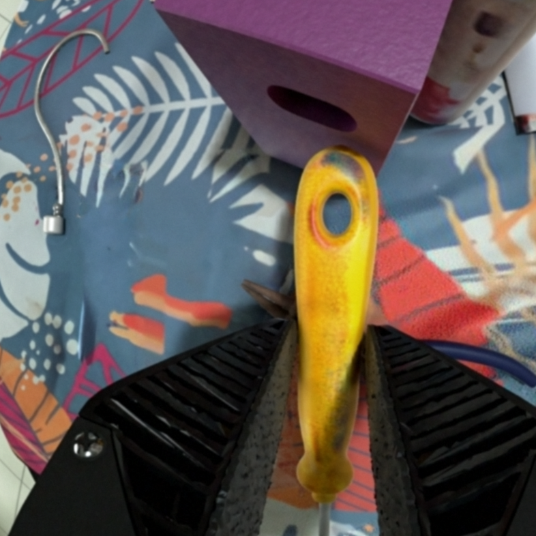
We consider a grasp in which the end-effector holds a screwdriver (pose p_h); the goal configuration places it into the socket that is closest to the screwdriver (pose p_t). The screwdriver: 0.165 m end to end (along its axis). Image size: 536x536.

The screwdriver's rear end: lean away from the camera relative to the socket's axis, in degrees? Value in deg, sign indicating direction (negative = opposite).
+2
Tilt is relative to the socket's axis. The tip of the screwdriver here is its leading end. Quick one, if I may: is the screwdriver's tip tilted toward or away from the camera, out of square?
Toward
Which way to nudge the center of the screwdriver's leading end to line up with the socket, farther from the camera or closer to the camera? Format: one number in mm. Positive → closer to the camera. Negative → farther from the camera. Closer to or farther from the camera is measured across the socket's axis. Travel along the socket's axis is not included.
+10.3
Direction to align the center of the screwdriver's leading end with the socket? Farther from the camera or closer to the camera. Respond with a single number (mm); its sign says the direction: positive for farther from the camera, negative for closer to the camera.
-10.3
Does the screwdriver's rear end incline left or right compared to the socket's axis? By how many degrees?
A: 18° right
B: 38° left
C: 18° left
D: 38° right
A
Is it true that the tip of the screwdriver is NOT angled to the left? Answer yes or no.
no
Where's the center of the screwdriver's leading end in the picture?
(340, 144)
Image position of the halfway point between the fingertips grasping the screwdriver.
(331, 334)
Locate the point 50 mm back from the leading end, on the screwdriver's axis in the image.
(329, 353)
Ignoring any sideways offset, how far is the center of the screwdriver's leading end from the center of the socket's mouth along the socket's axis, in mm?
2.0 mm
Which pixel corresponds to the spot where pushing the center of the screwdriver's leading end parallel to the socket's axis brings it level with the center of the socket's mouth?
(343, 137)
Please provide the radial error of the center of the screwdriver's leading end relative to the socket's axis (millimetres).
13.7 mm
